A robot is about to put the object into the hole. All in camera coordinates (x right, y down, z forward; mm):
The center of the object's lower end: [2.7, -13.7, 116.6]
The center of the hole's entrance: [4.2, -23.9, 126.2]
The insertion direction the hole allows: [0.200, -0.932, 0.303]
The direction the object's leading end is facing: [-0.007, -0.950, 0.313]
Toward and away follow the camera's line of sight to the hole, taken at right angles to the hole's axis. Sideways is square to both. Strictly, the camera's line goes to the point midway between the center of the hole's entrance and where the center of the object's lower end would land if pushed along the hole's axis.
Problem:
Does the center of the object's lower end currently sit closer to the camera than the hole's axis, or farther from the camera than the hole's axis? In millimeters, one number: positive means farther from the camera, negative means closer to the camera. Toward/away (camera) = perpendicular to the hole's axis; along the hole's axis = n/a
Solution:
-6.0
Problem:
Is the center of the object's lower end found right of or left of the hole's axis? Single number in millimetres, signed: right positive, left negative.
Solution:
0.7
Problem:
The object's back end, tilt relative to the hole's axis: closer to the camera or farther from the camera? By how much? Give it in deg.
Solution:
Closer, 1°
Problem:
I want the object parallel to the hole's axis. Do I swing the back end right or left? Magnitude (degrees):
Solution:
Left, 12°
